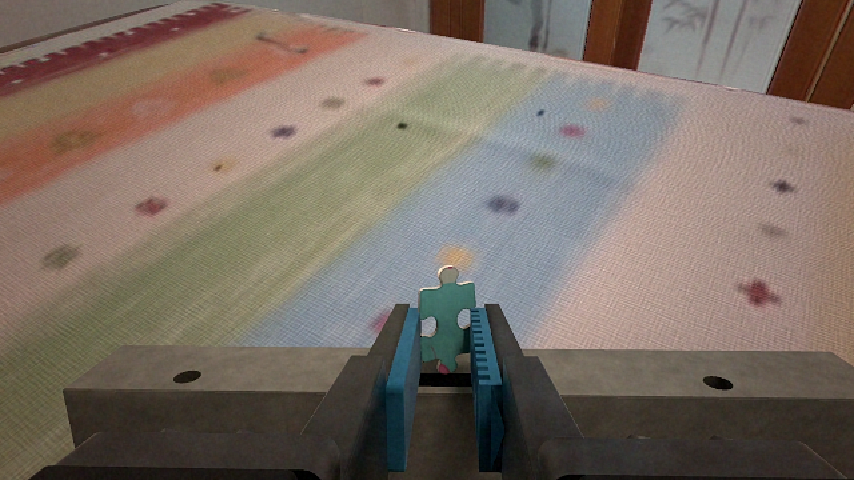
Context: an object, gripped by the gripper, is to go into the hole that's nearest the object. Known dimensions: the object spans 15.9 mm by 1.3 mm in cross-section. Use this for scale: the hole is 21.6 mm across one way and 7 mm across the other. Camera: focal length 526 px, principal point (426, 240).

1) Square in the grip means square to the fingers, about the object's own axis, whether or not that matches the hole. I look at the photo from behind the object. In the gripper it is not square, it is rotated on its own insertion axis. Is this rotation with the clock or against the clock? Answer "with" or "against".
against
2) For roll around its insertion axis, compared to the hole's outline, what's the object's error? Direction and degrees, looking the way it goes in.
Counterclockwise 25°
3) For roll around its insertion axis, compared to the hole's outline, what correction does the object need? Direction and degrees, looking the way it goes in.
Clockwise 25°
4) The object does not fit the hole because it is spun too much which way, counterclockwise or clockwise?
counterclockwise
